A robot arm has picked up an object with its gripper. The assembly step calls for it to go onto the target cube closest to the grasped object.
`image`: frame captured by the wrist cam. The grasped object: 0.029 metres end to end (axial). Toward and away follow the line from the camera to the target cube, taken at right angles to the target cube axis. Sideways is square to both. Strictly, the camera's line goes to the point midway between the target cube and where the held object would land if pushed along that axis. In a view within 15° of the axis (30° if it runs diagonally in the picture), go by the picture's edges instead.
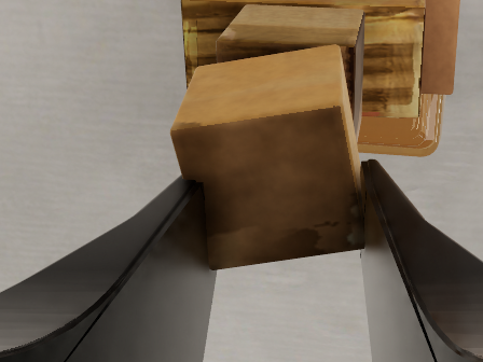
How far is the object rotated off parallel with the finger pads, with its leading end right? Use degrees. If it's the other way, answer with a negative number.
0
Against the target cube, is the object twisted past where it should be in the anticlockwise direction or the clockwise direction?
anticlockwise
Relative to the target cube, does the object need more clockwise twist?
Yes.
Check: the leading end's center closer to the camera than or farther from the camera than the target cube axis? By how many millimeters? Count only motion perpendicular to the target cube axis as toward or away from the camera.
farther, 0.4 mm
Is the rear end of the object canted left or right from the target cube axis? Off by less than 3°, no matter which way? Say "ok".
right
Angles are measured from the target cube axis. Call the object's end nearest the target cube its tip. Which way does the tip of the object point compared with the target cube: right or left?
Left
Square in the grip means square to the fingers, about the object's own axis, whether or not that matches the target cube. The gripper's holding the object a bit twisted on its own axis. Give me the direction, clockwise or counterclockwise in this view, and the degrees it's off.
Counterclockwise, 9°
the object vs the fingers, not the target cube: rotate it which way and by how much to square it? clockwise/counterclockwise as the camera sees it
clockwise, 9°
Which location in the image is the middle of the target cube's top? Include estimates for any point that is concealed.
(285, 108)
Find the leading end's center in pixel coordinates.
(280, 119)
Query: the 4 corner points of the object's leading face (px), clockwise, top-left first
(194, 65), (339, 42), (361, 170), (227, 190)
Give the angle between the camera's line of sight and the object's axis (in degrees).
26°
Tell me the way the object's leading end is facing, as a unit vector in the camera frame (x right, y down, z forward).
[0.00, -0.42, 0.91]
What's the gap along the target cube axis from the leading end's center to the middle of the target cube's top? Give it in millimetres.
4.7 mm
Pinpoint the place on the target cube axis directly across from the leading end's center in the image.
(281, 117)
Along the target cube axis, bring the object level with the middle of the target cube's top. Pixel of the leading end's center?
(284, 110)
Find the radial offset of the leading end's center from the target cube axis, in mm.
0.4 mm
